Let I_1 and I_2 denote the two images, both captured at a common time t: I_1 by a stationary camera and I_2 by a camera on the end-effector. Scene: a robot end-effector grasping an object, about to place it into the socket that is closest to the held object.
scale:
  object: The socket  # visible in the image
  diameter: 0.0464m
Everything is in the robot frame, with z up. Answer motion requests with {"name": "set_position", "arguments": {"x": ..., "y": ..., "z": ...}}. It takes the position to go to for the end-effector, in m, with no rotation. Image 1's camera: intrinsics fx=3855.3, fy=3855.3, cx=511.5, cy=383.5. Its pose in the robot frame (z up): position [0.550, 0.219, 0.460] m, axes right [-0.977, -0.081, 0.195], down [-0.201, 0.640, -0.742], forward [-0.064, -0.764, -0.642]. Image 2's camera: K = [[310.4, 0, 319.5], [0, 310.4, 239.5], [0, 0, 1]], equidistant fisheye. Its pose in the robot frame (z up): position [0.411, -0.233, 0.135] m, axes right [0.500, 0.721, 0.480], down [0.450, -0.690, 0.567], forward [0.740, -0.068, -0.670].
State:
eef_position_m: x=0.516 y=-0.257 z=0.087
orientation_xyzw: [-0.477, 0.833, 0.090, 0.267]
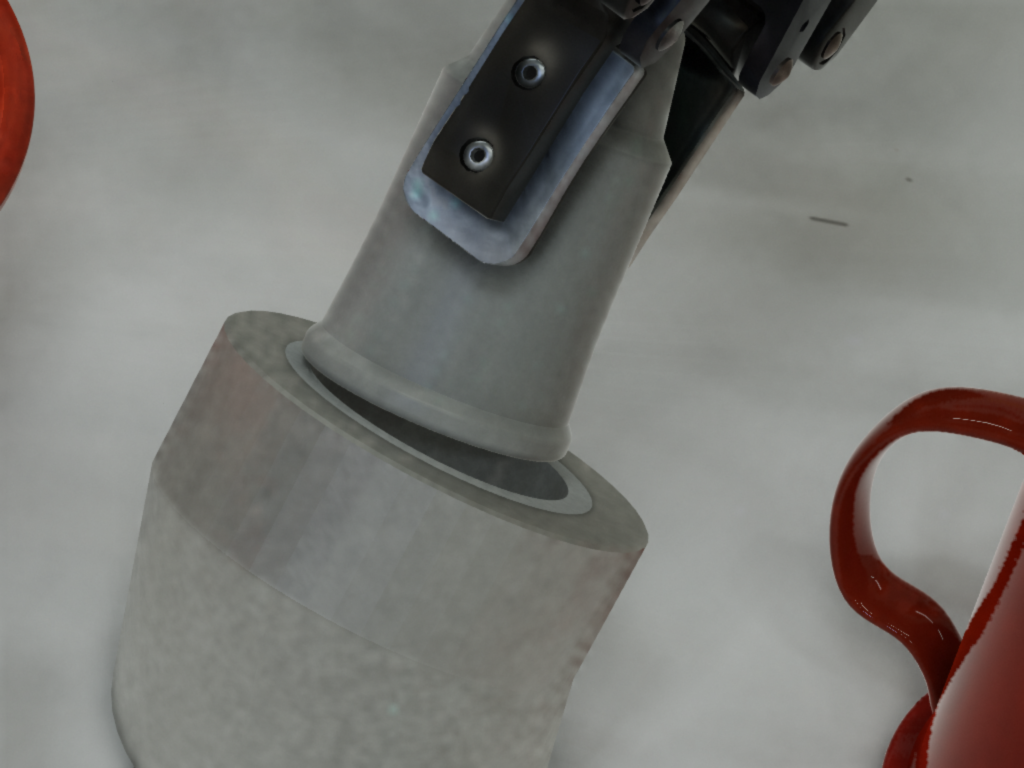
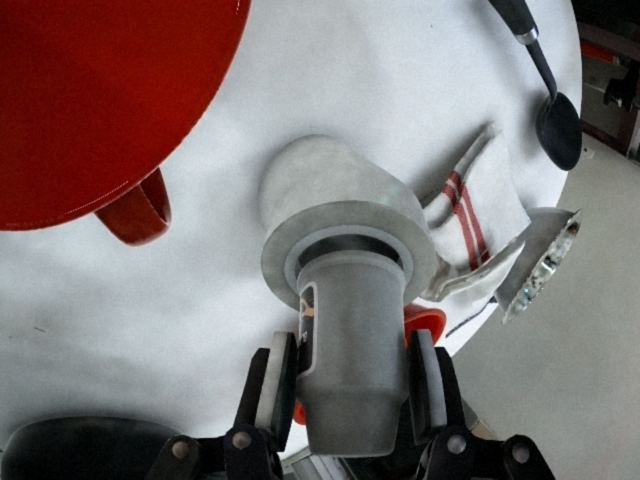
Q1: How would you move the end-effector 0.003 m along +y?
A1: {"name": "set_position", "arguments": {"x": 0.516, "y": -0.254, "z": 0.087}}

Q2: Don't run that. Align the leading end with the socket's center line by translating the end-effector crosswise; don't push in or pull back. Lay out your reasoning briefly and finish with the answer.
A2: Now at x=0.516 y=-0.257 z=0.087
Move by x=-0.003 y=0.001 z=0.000
x: 0.516 - 0.003 = 0.513
y: -0.257 + 0.001 = -0.256
z: 0.087 + 0.000 = 0.087
Final answer: {"name": "set_position", "arguments": {"x": 0.513, "y": -0.256, "z": 0.087}}
